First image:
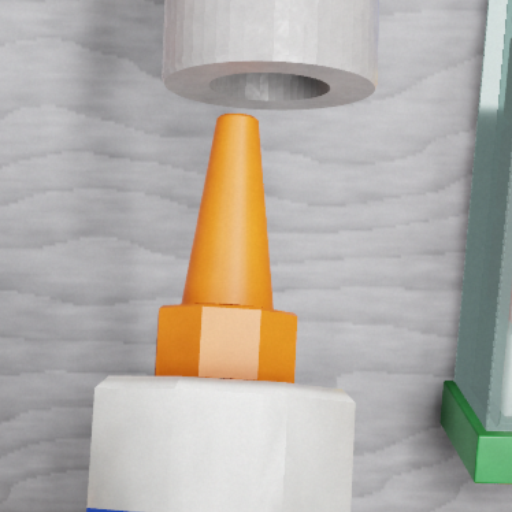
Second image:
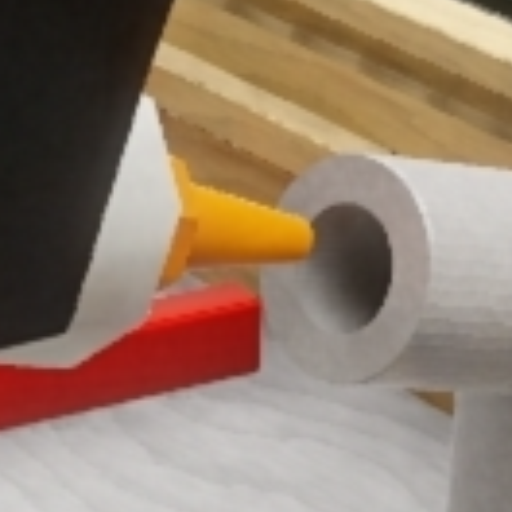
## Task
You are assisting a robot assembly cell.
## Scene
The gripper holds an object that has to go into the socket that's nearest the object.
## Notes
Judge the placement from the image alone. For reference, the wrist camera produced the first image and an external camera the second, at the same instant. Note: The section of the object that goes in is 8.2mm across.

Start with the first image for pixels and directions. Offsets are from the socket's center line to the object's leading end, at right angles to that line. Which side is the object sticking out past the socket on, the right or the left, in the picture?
left
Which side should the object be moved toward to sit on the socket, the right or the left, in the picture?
right
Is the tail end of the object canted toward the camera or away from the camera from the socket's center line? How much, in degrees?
toward, 1 deg
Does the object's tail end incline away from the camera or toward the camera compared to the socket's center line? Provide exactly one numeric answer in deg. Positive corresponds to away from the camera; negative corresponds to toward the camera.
-1
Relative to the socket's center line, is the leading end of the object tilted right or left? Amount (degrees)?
right, 1 deg
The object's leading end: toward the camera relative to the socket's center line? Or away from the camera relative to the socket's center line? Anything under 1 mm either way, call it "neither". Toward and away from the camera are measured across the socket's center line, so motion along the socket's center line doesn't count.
toward
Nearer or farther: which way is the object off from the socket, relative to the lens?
Nearer
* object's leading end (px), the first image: (237, 117)
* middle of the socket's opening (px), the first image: (269, 87)
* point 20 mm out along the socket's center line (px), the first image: (263, 289)
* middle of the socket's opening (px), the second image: (343, 268)
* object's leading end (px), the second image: (298, 240)
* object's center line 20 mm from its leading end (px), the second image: (136, 222)
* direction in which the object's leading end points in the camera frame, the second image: [0.68, 0.07, 0.73]
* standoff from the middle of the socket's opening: 3.4 mm
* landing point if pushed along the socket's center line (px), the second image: (324, 242)
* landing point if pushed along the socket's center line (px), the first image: (238, 82)
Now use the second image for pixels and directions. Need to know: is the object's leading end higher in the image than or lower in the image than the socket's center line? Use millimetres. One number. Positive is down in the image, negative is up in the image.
-2.2
